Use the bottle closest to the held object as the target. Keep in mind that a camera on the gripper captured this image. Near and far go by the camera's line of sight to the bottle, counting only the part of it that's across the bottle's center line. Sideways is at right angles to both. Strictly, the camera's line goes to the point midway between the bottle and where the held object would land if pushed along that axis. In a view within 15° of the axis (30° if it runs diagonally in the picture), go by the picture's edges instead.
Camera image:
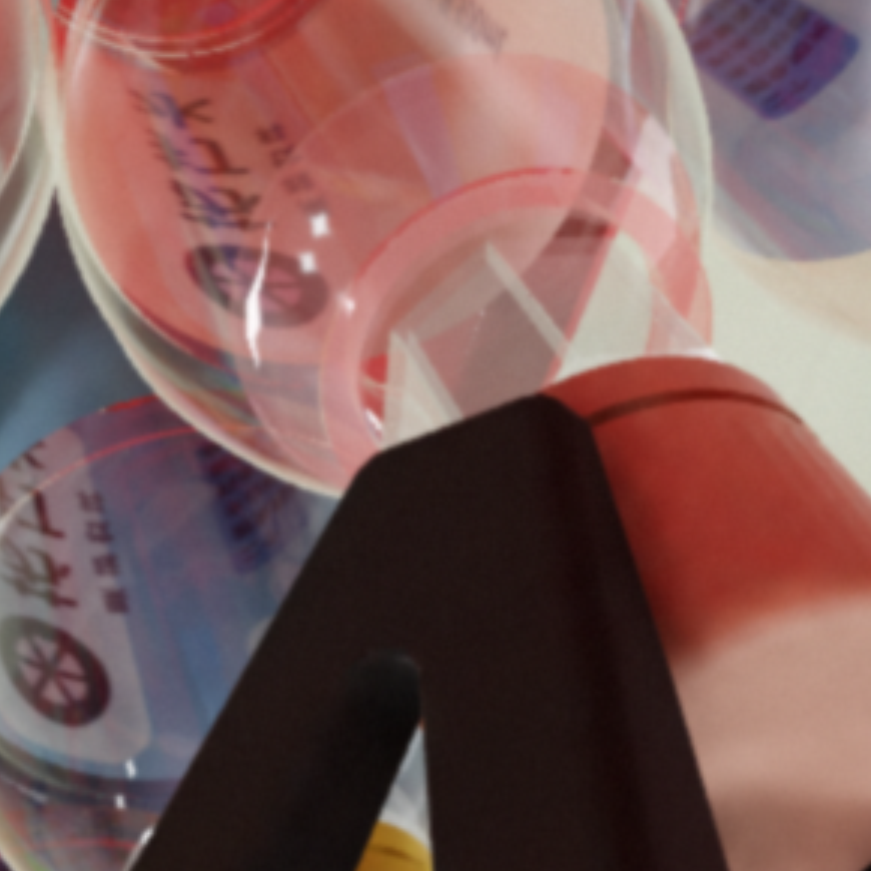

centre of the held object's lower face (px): (601,560)
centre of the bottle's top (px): (616,501)
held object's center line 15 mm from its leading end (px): (716,726)
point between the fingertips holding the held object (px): (639,537)
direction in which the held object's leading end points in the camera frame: [-0.38, -0.62, 0.68]
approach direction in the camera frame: [-0.33, -0.58, 0.74]
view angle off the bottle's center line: 42.1°
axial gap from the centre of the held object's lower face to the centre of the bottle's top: 8 mm
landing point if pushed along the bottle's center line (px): (556,491)
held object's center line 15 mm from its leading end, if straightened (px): (704,718)

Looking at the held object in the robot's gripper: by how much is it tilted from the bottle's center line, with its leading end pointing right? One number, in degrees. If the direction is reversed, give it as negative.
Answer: -1.1

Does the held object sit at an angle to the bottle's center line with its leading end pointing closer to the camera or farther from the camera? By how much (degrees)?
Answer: 4.8° closer

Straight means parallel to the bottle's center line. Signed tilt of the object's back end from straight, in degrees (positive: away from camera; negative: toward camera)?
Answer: +4.8°

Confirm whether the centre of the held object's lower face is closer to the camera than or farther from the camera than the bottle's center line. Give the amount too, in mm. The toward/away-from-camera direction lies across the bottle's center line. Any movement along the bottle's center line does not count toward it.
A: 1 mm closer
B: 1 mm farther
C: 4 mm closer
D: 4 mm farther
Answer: C

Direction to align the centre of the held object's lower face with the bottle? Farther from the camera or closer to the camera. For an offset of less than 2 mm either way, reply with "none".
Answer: farther
